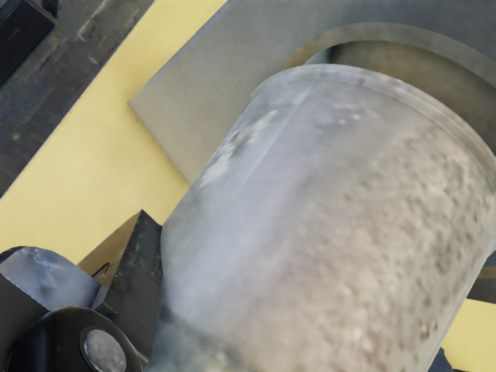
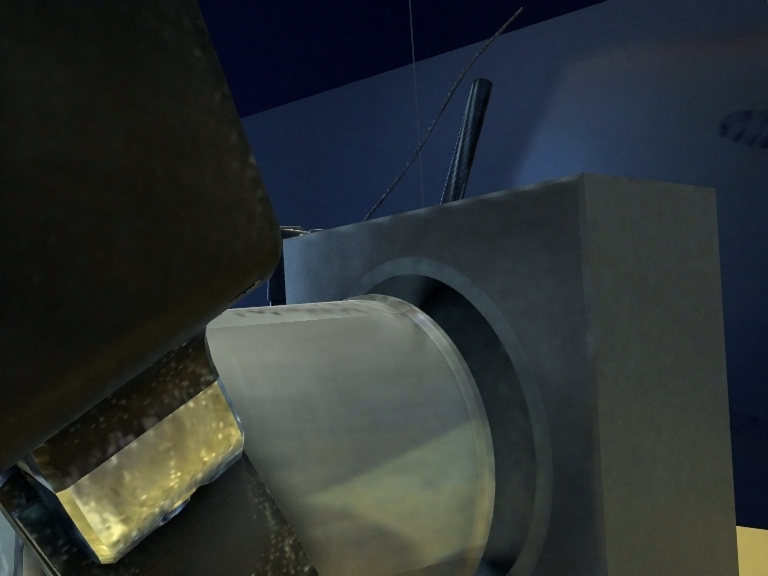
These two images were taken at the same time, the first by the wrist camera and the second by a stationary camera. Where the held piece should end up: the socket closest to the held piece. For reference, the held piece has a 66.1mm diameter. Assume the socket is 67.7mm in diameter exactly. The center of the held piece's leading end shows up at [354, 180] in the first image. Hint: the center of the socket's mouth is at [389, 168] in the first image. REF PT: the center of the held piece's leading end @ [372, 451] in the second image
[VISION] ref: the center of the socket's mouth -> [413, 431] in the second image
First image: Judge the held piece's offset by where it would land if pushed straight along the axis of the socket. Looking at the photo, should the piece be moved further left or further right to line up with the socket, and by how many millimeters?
Further right, 4 mm
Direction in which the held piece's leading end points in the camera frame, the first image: [0.56, -0.69, 0.46]

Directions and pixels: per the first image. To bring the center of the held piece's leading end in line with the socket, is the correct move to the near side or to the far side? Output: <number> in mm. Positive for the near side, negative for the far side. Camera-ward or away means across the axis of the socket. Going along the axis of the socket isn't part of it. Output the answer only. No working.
1

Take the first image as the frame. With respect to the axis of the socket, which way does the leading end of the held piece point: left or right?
Left

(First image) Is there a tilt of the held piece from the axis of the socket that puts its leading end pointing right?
No
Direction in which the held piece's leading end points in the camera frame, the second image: [0.73, 0.05, 0.68]
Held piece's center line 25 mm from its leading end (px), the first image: [303, 260]
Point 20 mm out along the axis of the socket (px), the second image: [334, 449]
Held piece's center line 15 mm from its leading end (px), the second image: [315, 461]
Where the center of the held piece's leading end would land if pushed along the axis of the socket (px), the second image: [404, 443]
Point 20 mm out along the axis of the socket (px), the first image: [343, 221]
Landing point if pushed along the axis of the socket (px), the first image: [373, 159]
